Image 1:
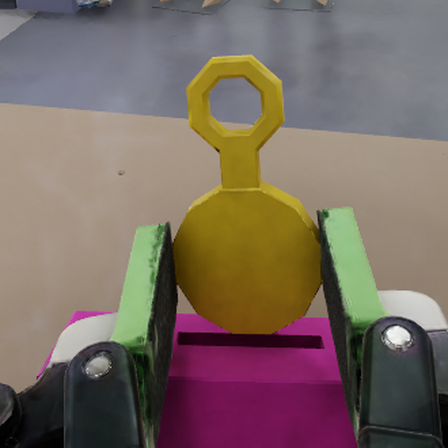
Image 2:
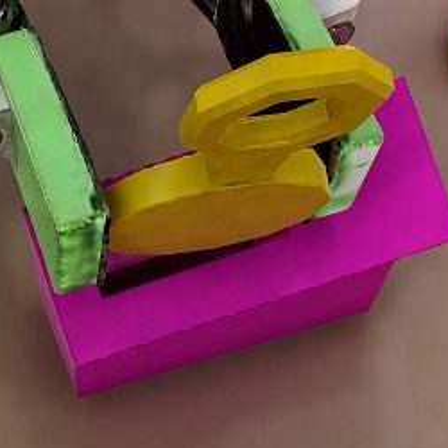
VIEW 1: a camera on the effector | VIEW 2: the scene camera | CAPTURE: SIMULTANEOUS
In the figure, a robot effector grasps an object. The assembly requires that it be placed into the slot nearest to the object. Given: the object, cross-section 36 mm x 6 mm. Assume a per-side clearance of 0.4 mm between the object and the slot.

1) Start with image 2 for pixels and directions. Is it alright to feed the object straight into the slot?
Not yet. Tilt the object's rear end 5° to the left and 8° toward the bottom of the picture, pivoting on its leading end. Turn it 11° anticlockwise, as seen from its rear end. Shift the object 1.4 mm to the right and 1.9 mm toward the bottom of the picture. Then guide it straight in.

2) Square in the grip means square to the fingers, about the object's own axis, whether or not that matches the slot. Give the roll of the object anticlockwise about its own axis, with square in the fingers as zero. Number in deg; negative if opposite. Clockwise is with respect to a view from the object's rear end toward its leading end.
-10
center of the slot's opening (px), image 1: (249, 340)
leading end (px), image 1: (253, 327)
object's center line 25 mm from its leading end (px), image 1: (245, 229)
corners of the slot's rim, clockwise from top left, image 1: (177, 331), (321, 335), (325, 348), (174, 344)
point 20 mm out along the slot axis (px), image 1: (252, 259)
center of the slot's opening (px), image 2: (190, 249)
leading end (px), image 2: (185, 236)
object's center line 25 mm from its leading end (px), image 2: (219, 191)
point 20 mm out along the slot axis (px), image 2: (206, 233)
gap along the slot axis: 4.1 mm
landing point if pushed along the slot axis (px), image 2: (182, 239)
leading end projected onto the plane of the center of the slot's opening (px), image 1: (252, 344)

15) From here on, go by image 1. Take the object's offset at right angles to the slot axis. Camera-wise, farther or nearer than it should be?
Nearer

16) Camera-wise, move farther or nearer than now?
Farther
